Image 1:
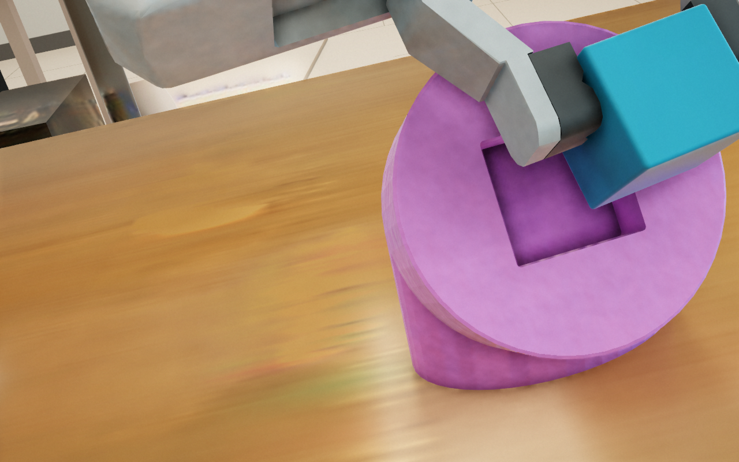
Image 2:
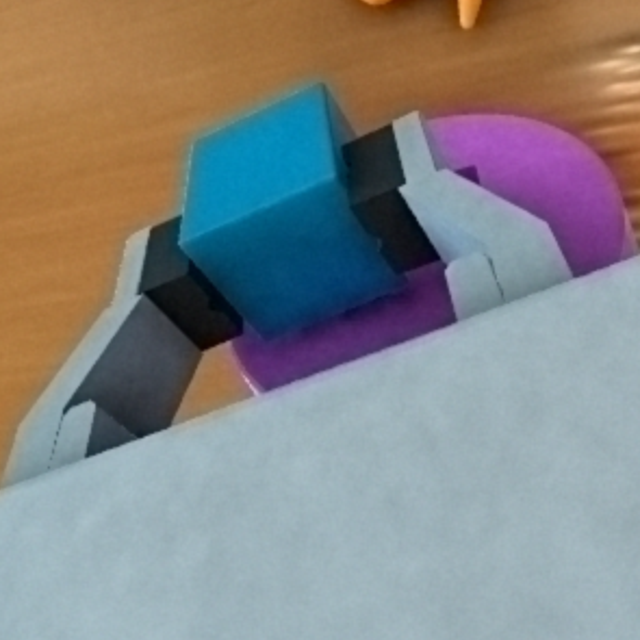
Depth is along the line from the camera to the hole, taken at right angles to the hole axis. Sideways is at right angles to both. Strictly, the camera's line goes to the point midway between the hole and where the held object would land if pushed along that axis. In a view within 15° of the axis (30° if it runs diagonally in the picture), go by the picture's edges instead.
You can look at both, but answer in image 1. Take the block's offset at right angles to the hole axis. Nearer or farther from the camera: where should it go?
nearer

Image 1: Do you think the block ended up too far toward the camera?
No

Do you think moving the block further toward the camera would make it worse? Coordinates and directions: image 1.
No

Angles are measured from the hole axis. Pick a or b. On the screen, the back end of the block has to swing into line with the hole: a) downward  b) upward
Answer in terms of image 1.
a

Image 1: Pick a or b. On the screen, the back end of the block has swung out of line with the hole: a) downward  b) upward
b

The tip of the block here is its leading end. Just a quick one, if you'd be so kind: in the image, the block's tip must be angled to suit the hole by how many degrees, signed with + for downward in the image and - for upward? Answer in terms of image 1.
-8°

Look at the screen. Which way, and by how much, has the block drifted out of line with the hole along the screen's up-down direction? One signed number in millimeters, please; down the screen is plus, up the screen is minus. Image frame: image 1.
-4 mm

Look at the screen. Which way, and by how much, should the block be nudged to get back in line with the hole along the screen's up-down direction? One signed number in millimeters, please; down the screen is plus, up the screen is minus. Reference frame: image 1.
+4 mm

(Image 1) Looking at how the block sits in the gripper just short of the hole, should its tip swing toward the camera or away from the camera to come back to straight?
Its tip should swing 5° away from the camera.

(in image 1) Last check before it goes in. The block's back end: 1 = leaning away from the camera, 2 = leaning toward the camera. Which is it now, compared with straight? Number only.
1

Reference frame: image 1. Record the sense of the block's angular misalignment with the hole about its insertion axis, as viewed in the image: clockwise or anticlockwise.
anticlockwise

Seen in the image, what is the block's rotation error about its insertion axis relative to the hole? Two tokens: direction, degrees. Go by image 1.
anticlockwise 6
